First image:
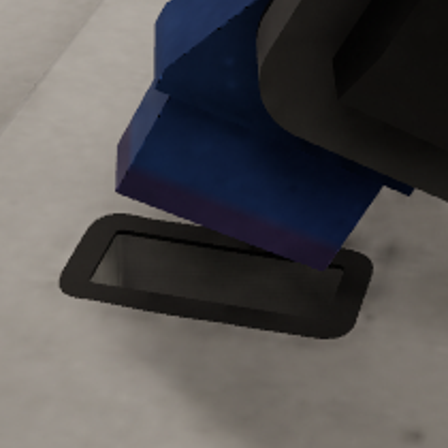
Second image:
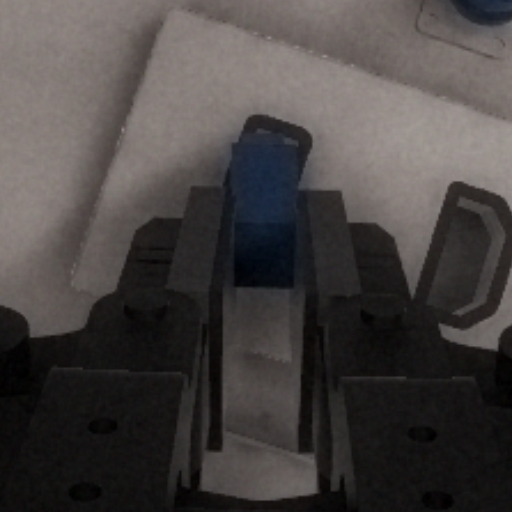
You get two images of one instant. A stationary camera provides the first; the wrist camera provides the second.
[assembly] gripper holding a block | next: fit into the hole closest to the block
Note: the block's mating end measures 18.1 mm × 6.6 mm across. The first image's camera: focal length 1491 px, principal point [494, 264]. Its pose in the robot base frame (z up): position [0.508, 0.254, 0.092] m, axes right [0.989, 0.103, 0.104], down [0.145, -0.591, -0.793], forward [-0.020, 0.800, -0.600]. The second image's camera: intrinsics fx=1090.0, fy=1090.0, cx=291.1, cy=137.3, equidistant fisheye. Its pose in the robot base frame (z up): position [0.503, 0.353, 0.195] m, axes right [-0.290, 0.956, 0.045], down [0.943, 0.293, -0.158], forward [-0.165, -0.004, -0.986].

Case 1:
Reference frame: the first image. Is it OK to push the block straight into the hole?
Not yet. Tilt the block's rear end 27.2° left, pivoting on its lower end. Turn it 18.3° clockwise, as seen from its rear end. Then guide it straight in.
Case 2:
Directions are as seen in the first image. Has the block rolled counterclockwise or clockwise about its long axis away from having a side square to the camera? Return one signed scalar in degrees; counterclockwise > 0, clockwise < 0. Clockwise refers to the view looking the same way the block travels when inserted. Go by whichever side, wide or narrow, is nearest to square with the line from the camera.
20.0
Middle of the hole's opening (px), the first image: [218, 273]
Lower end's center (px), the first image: [220, 210]
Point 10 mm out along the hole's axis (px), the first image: [217, 171]
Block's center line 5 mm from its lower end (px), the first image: [250, 163]
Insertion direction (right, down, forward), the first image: [-0.10, 0.79, 0.60]
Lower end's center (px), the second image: [262, 186]
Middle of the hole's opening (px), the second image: [259, 188]
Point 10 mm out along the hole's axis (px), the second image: [260, 181]
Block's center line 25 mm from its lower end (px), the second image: [264, 249]
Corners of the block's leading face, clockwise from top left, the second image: [241, 132], [283, 132], [281, 237], [241, 237]
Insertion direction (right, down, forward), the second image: [-0.04, 0.16, 0.99]
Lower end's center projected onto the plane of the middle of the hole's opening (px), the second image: [261, 190]
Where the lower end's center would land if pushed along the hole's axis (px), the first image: [221, 271]
